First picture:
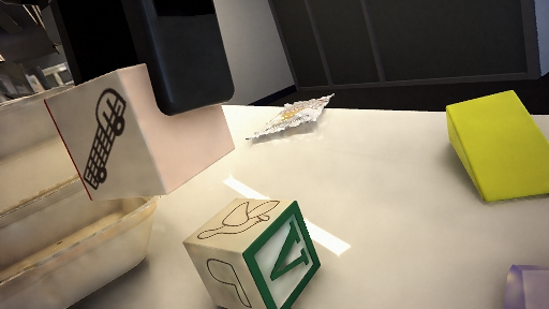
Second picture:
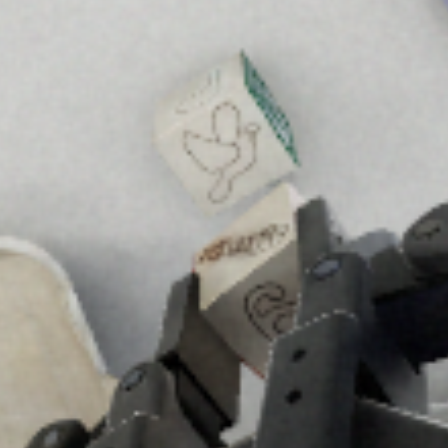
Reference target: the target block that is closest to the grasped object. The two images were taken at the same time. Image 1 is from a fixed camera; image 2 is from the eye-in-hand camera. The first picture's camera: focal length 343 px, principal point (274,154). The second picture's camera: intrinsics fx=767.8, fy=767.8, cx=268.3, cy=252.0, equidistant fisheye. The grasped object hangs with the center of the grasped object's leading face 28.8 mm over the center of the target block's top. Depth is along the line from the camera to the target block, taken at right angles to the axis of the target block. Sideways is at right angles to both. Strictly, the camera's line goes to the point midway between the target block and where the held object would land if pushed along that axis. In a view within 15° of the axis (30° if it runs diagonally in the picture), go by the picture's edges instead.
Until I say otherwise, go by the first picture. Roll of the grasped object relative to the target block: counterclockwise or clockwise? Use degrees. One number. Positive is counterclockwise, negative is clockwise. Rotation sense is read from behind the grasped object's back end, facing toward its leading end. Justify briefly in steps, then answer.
Across its leading end, its midline runs from (126,199) to (198,154)
Matched to the target block, that would run from (120,199) to (204,154)
So it's rolled about 10° counterclockwise
=> 10
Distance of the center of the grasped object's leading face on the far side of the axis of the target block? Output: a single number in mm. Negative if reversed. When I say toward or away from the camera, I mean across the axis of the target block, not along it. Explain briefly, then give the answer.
The first picture: leading end at (166,174), target block at (238,220)
The second picture: leading end at (275,254), target block at (226,154)
Let g be the gap along the axis, d the offset away from the first picture's camera, and s the offset to the right in the first picture
s ≈ -14.2 mm
In the first picture it looks 20.3 mm out along the axis: 0.9 g + 0.44 d + 0.03 s = 20.3
In the second picture it looks 10.7 mm across the axis (right is positive): -1.0 d + 0.08 s = 10.7
Solving: g = 28.8 mm, d = -11.8 mm
=> -11.8
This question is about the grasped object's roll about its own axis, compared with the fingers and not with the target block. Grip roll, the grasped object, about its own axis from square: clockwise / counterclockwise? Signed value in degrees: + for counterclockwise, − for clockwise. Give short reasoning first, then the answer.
Across its leading end, its midline runs from (126,199) to (198,154)
Square in the fingers, that would run from (121,199) to (203,154)
So it's rolled about 8° counterclockwise
=> 8
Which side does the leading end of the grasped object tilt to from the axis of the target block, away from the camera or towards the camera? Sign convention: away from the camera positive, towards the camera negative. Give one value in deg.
-2
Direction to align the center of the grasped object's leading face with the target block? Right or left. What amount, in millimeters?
right, 14.2 mm
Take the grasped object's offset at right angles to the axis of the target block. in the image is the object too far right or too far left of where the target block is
too far left
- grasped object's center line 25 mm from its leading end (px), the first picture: (131,88)
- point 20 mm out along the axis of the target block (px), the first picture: (217,170)
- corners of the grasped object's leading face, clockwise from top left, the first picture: (91,201), (165,160), (236,148), (168,195)
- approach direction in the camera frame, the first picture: [0.33, 0.89, 0.31]
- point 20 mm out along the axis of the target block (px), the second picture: (228,188)
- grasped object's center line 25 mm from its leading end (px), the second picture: (283,309)
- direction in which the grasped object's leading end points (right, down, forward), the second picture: [-0.06, -0.51, 0.86]
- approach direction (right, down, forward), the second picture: [-0.08, -0.55, 0.83]
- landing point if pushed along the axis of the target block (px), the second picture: (266,199)
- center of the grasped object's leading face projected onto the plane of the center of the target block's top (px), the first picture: (206,255)
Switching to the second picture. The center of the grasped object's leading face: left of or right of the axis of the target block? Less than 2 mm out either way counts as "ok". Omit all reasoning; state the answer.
right
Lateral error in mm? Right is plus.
9.9 mm
